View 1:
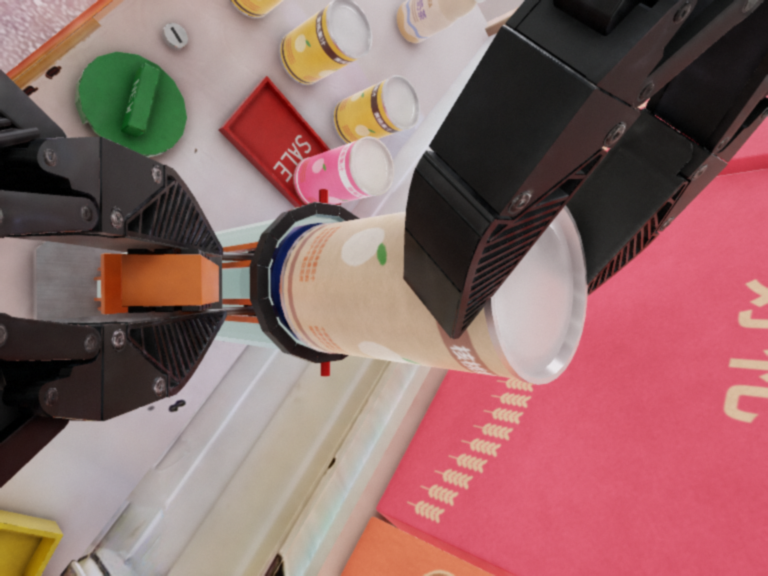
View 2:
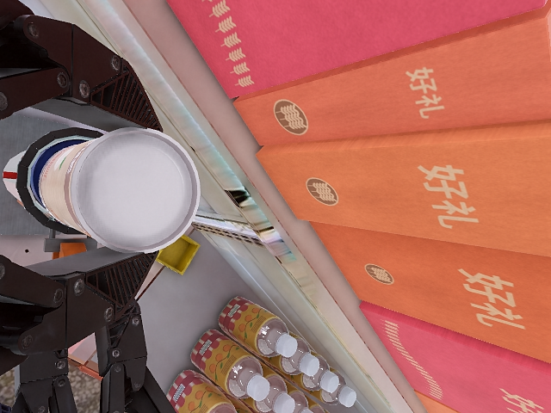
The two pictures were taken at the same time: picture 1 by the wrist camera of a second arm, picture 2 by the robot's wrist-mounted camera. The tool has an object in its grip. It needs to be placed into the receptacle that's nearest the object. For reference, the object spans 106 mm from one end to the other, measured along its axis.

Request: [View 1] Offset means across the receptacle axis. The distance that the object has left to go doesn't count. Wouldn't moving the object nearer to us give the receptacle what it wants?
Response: No

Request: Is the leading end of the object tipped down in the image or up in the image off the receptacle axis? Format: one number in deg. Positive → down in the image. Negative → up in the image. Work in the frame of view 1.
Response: 0
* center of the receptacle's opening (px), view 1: (328, 282)
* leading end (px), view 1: (335, 288)
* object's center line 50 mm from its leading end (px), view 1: (414, 287)
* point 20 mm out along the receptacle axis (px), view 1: (355, 281)
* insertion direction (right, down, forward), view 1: [-0.68, 0.01, 0.73]
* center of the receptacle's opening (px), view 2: (82, 181)
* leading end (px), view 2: (89, 187)
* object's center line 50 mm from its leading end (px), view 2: (110, 188)
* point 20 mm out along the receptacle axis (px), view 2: (89, 182)
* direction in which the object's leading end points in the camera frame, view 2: [-0.65, -0.06, 0.76]
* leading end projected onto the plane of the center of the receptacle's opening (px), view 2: (86, 186)
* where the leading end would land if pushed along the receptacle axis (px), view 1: (323, 288)

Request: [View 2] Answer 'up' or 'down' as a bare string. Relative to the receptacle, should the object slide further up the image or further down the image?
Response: up

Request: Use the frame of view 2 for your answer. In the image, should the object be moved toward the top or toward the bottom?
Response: Top
